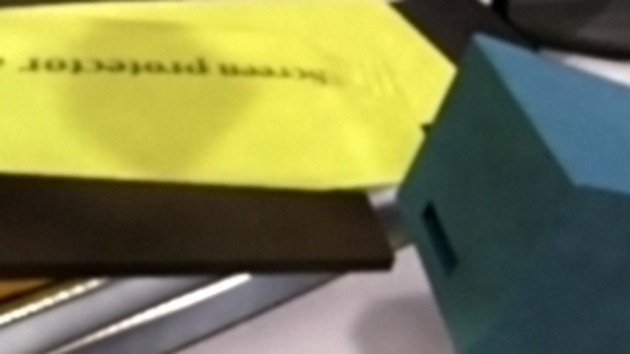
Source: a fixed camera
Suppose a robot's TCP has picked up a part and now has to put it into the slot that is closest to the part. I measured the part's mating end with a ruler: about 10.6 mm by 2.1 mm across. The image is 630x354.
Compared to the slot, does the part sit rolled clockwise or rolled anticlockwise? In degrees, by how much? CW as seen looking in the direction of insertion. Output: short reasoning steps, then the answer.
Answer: Across its leading end, its midline runs from [377, 237] to [383, 223]
Matched to the slot, that would run from [378, 237] to [383, 223]
So it's rolled about 2° clockwise
Answer: Clockwise, 2°
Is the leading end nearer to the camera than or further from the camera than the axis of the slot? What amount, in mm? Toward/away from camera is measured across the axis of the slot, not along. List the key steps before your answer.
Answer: Leading end at [380, 230], slot at [438, 238]
Gap along the axis ≈ 9.4 mm
Pushed straight in, it lands at [454, 239]
Its miss has a component of 15.8 px nearer to the camera
Scale that way ≈ 4.11 px/mm
Offset = 15.8 / 4.11 = 3.8 mm
Answer: Nearer, 3.8 mm
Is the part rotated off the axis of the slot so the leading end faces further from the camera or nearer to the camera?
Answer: Nearer
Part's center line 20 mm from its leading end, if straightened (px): [177, 207]
